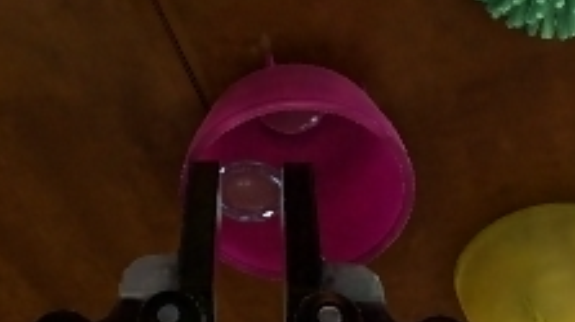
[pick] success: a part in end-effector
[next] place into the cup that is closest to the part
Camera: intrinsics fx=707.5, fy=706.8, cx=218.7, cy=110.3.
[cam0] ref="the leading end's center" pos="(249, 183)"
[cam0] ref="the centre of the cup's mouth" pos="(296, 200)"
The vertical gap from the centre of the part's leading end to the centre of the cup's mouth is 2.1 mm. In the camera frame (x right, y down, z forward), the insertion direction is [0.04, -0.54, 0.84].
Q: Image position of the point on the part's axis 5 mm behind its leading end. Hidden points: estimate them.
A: (249, 197)
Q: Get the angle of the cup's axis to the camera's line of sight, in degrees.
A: 40.3
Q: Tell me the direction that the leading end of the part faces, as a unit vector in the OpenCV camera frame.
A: [0.03, -0.62, 0.78]
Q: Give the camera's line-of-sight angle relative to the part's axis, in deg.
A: 44.1
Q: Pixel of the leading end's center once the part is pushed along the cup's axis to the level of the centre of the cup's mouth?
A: (249, 177)
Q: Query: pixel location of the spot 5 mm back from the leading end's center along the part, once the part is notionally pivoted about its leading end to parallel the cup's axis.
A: (248, 196)
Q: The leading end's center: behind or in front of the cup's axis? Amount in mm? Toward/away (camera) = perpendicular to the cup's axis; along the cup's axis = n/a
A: 7.6 mm in front
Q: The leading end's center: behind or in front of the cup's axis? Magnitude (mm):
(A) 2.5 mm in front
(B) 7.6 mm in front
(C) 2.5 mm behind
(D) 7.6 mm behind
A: B
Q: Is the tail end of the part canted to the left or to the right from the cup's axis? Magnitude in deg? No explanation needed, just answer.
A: 0.4 degrees right
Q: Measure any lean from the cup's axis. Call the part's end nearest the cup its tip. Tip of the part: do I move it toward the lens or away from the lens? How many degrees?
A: Away from the lens, 5.3°
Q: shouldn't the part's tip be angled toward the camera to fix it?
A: no
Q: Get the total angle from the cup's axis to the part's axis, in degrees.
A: 5.3
